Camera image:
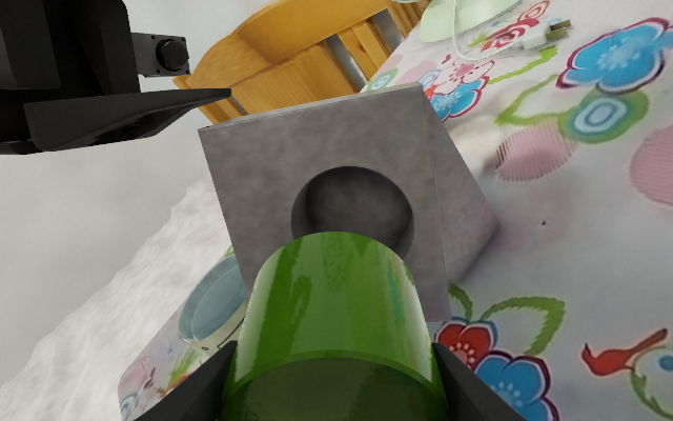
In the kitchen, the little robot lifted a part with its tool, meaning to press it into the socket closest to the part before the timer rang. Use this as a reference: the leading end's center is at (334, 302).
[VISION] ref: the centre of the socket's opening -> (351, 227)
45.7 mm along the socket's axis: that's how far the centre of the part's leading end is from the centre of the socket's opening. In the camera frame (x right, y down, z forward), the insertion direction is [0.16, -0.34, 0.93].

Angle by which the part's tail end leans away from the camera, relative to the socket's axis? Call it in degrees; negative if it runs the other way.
4
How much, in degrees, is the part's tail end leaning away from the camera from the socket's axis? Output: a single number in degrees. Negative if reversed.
4
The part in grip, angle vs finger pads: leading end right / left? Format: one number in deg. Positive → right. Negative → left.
-1
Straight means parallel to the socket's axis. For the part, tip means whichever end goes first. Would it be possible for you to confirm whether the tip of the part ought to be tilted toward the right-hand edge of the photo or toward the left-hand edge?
It ought to be tilted toward the right-hand edge.
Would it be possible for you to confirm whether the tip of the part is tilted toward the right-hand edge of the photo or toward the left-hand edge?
It is tilted toward the left-hand edge.
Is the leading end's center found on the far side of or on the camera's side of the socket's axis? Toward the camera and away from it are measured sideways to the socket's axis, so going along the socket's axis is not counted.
Far side
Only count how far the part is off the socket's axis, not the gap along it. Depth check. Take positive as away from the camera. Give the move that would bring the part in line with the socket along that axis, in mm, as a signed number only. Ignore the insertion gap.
-7.0
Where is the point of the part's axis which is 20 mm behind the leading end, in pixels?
(334, 350)
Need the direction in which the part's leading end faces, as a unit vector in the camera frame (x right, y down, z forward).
[0.00, -0.45, 0.89]
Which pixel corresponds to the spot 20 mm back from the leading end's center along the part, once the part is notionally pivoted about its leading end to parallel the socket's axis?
(322, 342)
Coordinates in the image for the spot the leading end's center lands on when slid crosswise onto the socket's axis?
(333, 281)
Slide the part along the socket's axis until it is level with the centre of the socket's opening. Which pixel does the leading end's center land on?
(351, 243)
